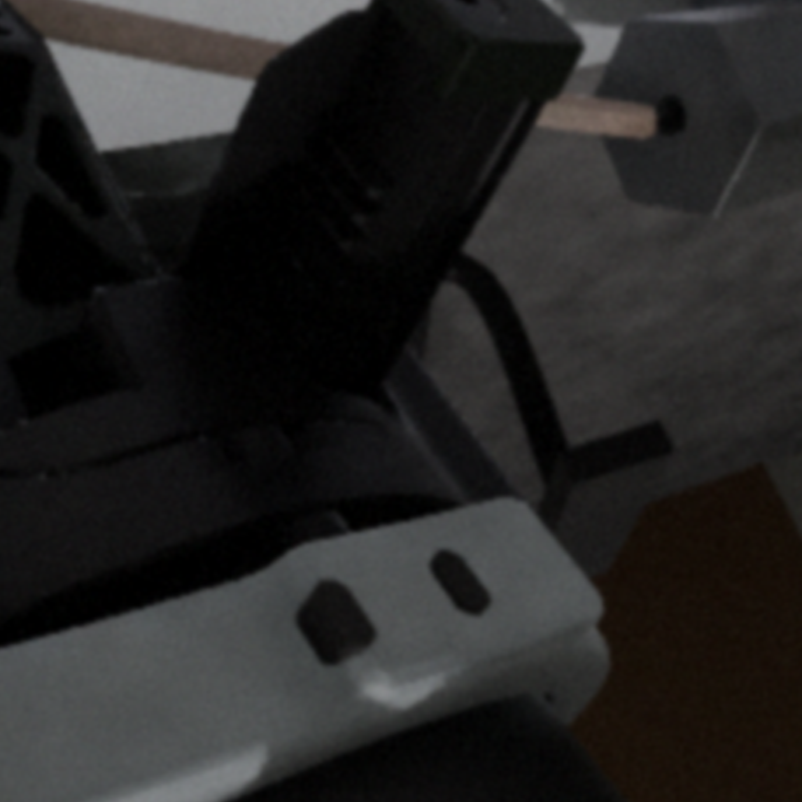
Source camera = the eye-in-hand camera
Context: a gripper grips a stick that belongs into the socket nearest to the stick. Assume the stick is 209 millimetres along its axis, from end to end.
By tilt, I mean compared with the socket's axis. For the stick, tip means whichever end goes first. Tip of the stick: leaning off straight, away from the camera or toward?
Toward

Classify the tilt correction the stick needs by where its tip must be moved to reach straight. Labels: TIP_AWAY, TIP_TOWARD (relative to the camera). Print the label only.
TIP_AWAY

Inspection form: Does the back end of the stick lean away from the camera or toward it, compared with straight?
The back end leans 2° away from the camera.

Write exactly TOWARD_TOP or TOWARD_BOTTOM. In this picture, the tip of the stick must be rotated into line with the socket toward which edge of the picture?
TOWARD_TOP

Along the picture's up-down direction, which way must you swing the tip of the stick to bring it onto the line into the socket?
Upward

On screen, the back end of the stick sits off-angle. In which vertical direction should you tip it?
Down
